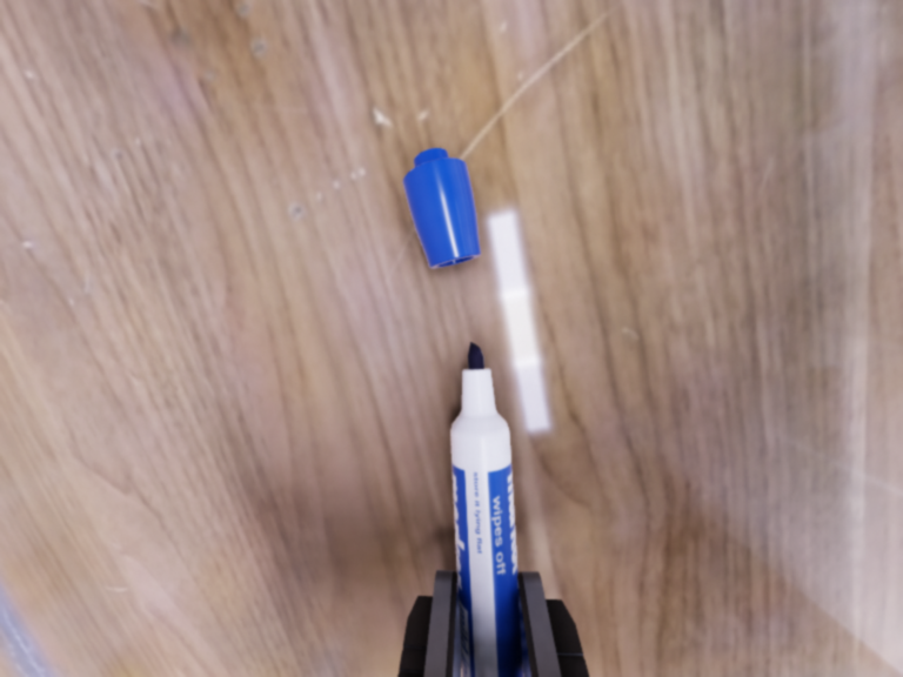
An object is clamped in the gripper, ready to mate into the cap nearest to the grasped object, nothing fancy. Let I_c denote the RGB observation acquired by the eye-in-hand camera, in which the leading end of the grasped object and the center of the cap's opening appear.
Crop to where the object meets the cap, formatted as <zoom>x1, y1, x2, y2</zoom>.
<zoom>370, 180, 620, 430</zoom>
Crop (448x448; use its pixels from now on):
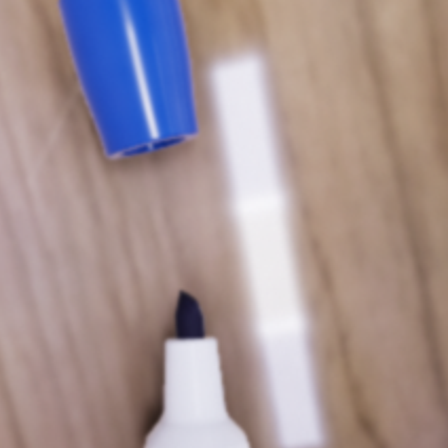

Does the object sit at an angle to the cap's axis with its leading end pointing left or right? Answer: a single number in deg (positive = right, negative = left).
10

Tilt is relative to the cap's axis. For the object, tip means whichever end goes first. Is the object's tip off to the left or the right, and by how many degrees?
The right, 10°

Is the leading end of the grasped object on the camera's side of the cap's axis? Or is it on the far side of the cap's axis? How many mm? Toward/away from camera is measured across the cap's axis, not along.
Hard to tell from this view: somewhere between 5.0 mm to the camera's side and 10.0 mm to the far side. I'd look again from closer, or from another side.

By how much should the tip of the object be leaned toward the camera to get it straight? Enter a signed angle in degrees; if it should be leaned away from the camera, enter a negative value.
13°

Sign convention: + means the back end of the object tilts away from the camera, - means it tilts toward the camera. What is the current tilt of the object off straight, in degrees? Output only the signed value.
-13
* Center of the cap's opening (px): (152, 147)
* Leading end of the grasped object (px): (184, 289)
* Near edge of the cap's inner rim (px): (152, 143)
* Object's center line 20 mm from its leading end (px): (190, 403)
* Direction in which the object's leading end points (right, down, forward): [-0.05, -1.00, 0.05]
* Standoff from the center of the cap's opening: 24.6 mm
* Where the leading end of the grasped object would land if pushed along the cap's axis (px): (151, 150)
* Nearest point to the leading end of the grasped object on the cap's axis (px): (187, 293)
